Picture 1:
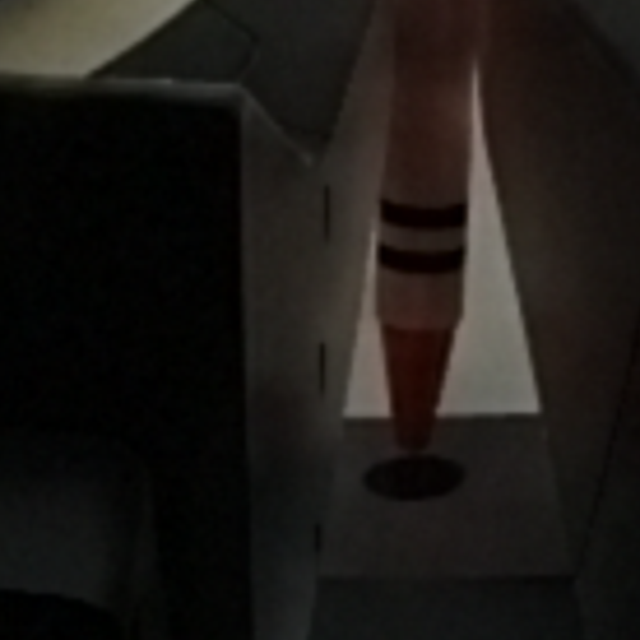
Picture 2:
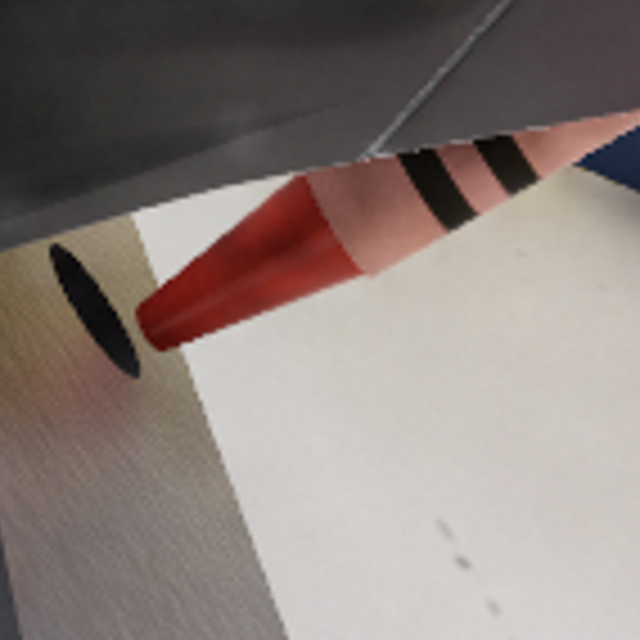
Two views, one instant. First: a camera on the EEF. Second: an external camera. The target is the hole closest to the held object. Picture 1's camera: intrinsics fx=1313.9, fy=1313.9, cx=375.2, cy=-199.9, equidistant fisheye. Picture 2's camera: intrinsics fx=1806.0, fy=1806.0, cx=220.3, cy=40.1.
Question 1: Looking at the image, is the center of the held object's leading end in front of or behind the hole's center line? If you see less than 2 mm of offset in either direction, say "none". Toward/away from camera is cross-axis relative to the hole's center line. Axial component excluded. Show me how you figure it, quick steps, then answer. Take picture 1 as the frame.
Picture 1: leading end at (412, 446), hole at (414, 477)
Picture 2: leading end at (146, 331), hole at (95, 310)
Let g be the gap along the axis, d the offset away from picture 1's camera, and s the offset to the right in picture 1
s ≈ -0.1 mm
In picture 1 it looks 2.9 mm out along the axis: 0.89 g + 0.45 d = 2.9
In picture 2 it looks 2.7 mm across the axis (down is positive): 0.72 d + 0.7 s = 2.7
Solving: g = 1.3 mm, d = 3.8 mm
Answer: behind
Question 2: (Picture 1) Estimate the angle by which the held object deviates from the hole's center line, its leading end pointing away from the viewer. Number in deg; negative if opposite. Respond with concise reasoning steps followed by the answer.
If it were straight, the held object would be seen about 64° from end-on
It's seen about 63° from end-on
Its tail end leans 64 - 63 = 1° toward the viewer, so its leading end points away from the viewer
Answer: 1
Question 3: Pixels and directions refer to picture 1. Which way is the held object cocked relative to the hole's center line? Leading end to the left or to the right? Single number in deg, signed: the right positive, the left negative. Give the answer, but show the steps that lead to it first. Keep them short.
Leading end at (412, 446)
30 mm back along its center line: (426, 133)
If it were straight, that would be at (393, 132)
The difference has a component of 32.6 px to the right
At about 11.68 px/mm, that's 32.6 / 11.68 = 2.8 mm
Its tail end leans asin(2.8 / 30) = 5° that way, so its leading end points to the left
Answer: -5
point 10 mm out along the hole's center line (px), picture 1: (408, 377)
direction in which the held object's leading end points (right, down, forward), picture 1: [-0.04, 1.00, -0.03]
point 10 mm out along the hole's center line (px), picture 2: (239, 214)
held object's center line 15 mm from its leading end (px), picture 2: (364, 203)
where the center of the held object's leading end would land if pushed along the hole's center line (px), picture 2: (128, 342)
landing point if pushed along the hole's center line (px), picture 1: (412, 459)
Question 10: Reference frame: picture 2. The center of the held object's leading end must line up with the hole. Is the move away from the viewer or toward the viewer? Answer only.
toward
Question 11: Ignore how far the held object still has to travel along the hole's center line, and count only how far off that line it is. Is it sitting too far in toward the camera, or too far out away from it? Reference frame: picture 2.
Too far out away from it
